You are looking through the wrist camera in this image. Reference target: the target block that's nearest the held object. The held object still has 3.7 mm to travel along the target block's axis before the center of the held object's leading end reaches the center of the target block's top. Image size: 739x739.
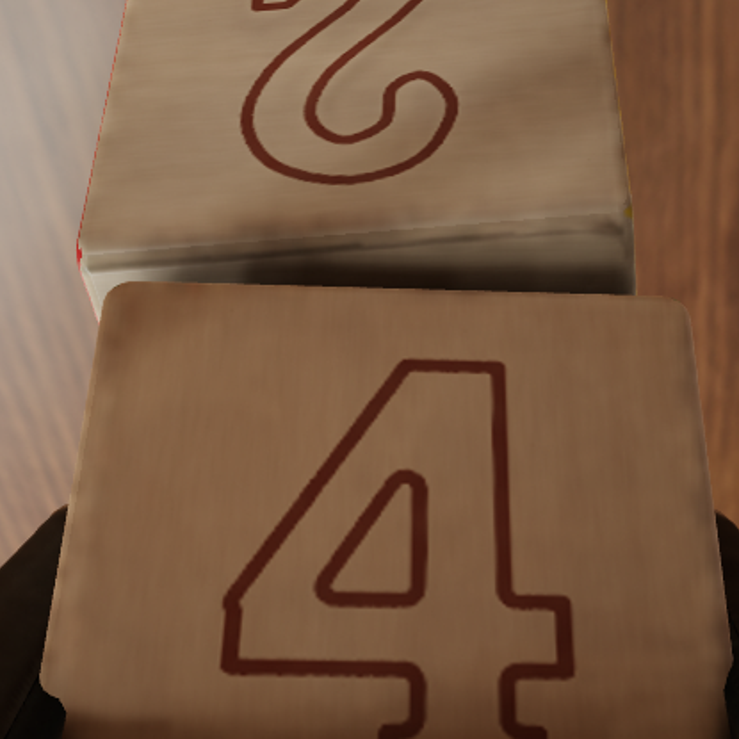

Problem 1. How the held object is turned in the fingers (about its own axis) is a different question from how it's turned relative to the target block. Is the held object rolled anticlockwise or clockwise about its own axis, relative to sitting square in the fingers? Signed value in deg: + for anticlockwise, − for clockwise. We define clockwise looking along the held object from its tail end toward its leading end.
0

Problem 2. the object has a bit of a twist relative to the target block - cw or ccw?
cw

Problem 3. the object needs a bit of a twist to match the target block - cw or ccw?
ccw

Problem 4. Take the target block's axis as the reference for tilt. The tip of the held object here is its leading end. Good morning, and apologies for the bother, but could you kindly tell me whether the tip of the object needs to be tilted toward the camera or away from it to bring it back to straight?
Away

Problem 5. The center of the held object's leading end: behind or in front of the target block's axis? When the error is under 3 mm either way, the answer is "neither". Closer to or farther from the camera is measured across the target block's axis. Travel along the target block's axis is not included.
neither

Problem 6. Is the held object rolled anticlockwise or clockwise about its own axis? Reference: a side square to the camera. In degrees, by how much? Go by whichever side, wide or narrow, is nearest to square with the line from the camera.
clockwise, 1°
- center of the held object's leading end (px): (391, 442)
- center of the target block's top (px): (384, 406)
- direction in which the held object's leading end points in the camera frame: [-0.02, -0.71, 0.70]
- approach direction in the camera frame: [-0.03, -0.66, 0.75]
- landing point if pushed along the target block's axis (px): (392, 390)
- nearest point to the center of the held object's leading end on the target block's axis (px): (383, 458)
